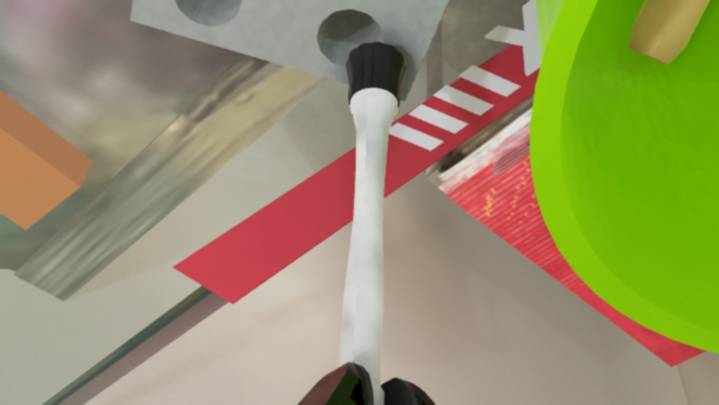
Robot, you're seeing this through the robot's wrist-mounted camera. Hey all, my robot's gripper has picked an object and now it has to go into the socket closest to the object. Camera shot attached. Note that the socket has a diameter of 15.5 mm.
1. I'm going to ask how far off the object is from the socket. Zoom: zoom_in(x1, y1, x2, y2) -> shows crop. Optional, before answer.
zoom_in(180, 0, 520, 340)
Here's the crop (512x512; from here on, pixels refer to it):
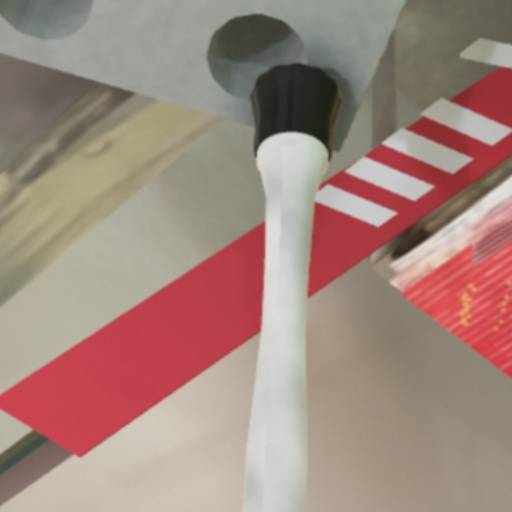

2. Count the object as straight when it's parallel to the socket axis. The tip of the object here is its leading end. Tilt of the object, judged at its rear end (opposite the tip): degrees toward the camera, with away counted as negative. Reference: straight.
-14°

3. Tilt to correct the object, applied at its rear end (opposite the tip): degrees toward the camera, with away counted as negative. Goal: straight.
14°

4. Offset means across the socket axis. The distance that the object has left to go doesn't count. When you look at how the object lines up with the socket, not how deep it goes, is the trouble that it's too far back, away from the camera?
Yes

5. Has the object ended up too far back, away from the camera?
Yes

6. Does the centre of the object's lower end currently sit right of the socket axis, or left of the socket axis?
right

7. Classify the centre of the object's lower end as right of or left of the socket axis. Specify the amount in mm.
right, 6.6 mm

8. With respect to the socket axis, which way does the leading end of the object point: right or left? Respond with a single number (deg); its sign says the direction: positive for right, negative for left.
-1

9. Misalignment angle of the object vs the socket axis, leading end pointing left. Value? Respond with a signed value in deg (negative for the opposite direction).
+1
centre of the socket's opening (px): (256, 59)
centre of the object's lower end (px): (296, 92)
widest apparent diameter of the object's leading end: 91 px
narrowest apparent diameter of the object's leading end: 63 px
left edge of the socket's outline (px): (206, 54)
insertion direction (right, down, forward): [0.05, -0.68, 0.73]
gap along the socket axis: 3.0 mm
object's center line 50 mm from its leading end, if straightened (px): (280, 312)
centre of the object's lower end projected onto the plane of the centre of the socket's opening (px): (296, 82)
